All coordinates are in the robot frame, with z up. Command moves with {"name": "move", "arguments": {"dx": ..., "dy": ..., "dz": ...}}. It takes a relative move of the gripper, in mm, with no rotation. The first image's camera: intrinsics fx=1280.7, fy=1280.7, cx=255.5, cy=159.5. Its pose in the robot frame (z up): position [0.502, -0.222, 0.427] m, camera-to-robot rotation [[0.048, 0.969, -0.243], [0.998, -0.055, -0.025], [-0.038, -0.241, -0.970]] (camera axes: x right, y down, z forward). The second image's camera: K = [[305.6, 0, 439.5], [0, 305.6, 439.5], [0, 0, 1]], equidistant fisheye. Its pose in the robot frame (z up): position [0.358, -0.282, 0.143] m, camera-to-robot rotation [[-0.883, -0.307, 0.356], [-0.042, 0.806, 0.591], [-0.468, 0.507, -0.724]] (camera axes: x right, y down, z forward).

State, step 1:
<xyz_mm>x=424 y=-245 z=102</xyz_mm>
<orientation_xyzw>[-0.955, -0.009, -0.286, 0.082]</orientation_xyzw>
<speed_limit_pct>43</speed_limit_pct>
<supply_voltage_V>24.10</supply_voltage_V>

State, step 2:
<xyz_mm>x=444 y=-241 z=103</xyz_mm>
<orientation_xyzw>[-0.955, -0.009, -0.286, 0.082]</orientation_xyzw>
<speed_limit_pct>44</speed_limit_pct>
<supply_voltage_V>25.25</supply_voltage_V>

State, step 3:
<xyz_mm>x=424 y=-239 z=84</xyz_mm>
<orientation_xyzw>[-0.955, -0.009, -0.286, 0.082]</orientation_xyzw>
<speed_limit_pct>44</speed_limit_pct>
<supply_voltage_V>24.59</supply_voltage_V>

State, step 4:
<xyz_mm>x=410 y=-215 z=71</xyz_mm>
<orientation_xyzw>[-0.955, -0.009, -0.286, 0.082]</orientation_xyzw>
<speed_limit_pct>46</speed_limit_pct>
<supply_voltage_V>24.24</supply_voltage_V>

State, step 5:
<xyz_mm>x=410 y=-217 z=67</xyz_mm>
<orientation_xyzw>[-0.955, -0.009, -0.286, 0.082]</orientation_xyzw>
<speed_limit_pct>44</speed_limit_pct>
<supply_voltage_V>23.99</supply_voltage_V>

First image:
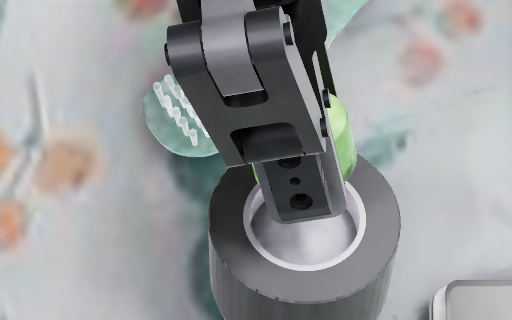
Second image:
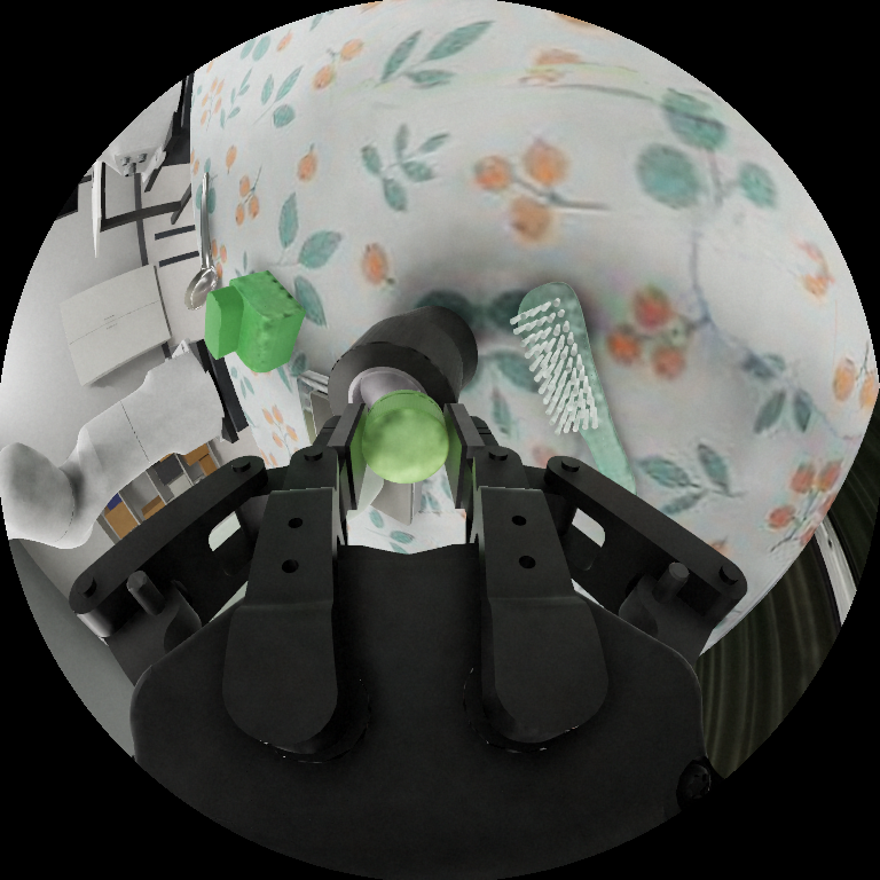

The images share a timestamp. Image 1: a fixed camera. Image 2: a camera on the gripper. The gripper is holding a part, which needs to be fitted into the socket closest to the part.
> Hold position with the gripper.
{"name": "move", "arguments": {"dx": 0, "dy": 0, "dz": 0}}
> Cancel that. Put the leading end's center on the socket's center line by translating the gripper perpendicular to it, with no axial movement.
{"name": "move", "arguments": {"dx": 10, "dy": 0, "dz": 4}}
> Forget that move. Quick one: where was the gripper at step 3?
x=424 y=-239 z=84
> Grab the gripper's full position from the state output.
x=410 y=-217 z=67
